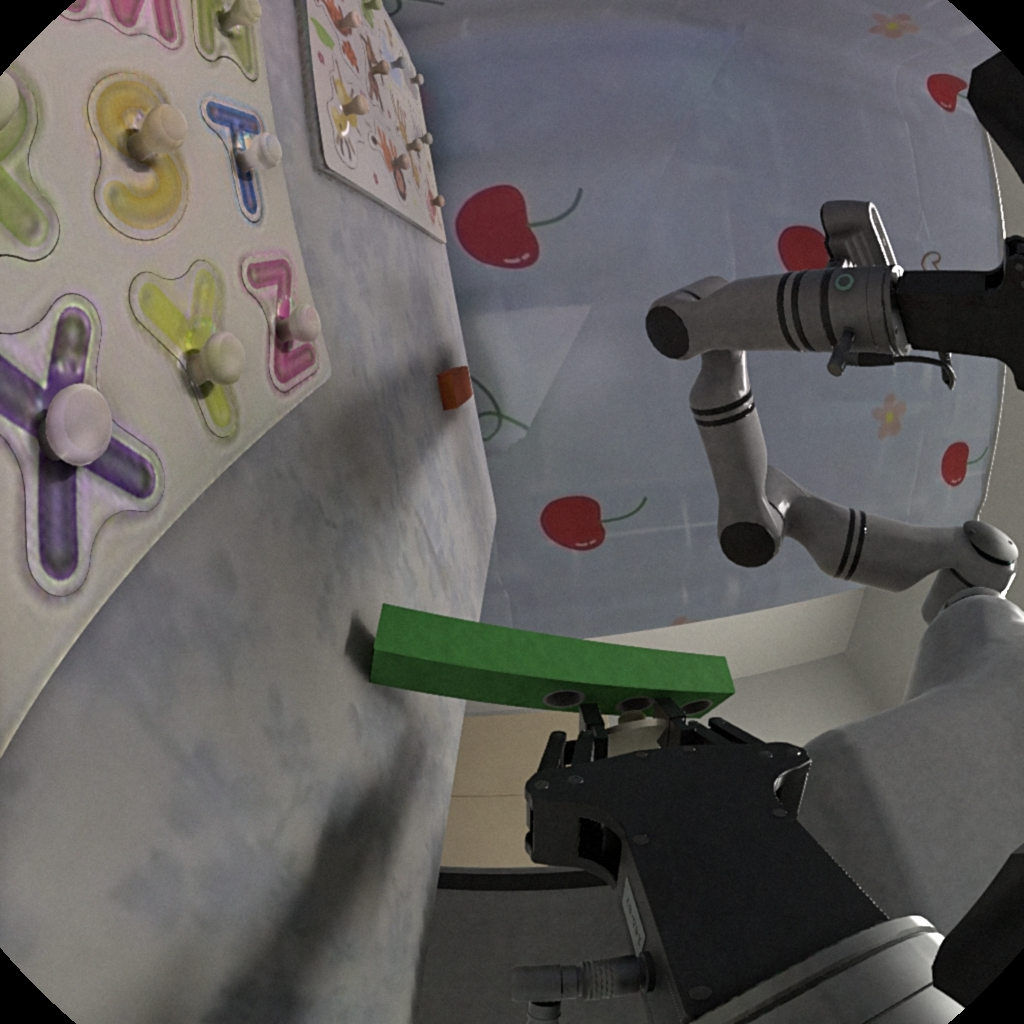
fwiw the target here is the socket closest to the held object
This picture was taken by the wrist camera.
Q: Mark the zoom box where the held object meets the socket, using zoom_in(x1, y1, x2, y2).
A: zoom_in(580, 690, 680, 790)
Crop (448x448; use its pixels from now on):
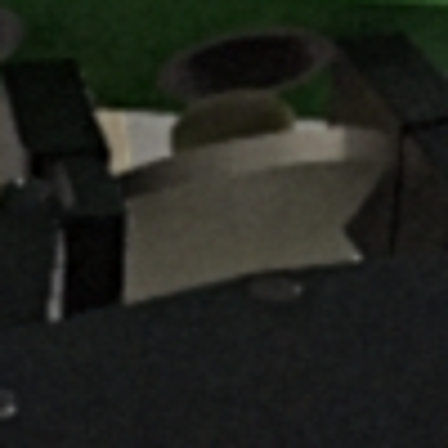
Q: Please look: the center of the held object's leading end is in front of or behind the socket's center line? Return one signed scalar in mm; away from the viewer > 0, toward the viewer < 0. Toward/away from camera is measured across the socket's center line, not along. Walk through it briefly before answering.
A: Leading end at (227, 101), socket at (244, 67)
Gap along the axis ≈ 2.6 mm
Pushed straight in, it lands at (223, 78)
Its miss has a component of 7.3 px away from the viewer
Scale that way ≈ 3.79 px/mm
Offset = 7.3 / 3.79 = 1.9 mm
Final answer: +1.9
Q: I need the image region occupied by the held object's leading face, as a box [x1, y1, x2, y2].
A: [173, 79, 280, 123]
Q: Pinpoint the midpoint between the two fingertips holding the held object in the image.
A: (206, 143)
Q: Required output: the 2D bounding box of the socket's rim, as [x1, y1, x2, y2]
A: [169, 34, 320, 97]
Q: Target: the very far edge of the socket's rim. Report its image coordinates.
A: (248, 94)
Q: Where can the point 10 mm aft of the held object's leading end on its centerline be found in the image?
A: (241, 193)
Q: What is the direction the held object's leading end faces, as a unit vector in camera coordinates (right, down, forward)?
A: [-0.01, -0.67, 0.74]
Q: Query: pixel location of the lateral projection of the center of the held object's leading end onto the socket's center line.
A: (248, 90)
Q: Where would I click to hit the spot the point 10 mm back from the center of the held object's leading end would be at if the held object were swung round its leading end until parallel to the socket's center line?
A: (240, 193)
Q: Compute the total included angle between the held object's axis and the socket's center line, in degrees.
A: 0
